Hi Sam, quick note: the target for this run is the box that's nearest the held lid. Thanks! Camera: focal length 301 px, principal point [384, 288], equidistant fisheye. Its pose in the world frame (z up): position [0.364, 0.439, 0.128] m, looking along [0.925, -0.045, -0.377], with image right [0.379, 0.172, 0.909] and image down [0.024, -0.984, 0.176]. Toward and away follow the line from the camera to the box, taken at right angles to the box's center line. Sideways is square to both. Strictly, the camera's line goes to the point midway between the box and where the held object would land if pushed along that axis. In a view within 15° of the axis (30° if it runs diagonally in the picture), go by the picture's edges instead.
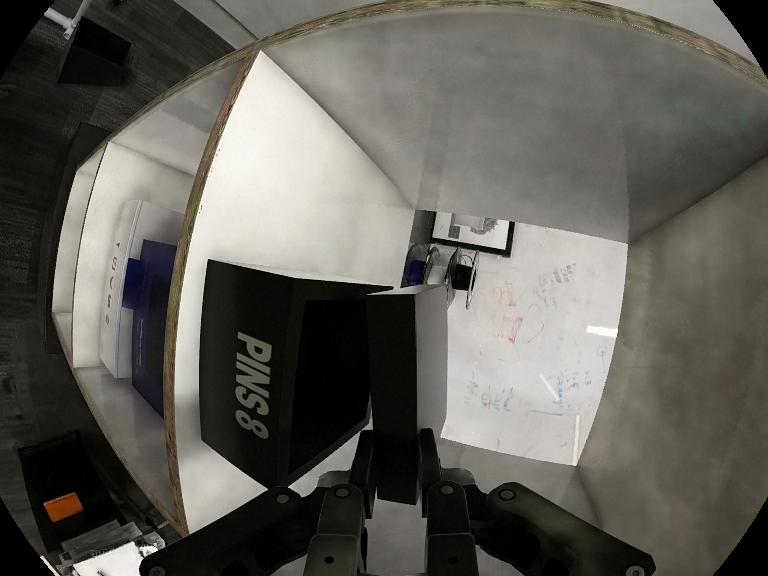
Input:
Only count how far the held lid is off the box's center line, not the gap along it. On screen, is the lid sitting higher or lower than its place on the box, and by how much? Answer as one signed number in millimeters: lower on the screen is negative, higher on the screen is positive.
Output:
+10.5 mm

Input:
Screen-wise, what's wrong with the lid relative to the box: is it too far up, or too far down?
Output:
It's too far up on the screen.

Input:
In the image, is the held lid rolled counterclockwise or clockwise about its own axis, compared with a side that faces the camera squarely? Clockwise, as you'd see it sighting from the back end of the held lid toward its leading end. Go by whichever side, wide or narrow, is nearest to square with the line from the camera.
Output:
counterclockwise

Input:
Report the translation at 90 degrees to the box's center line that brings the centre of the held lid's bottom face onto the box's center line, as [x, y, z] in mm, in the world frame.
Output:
[-24.5, -2.0, 0.0]

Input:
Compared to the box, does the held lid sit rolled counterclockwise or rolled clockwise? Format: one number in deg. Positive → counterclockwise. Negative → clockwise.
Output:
4

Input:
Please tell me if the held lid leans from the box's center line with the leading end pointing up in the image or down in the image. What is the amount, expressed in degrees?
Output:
down, 12°

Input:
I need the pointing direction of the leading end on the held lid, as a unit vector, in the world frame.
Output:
[-0.05, -0.20, -0.98]

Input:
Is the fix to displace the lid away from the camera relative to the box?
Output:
No

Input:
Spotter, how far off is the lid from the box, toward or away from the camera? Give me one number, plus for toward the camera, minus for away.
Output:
-22.2 mm
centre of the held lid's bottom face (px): [403, 375]
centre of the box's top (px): [343, 377]
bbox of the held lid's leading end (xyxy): [366, 284, 422, 499]
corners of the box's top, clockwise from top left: [295, 277], [393, 285], [368, 423], [276, 496]
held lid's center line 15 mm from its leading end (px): [429, 377]
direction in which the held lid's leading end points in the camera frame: [-0.94, 0.02, 0.33]
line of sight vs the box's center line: 65°
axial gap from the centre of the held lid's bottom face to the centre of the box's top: 25.1 mm
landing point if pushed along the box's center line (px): [364, 364]
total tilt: 12°
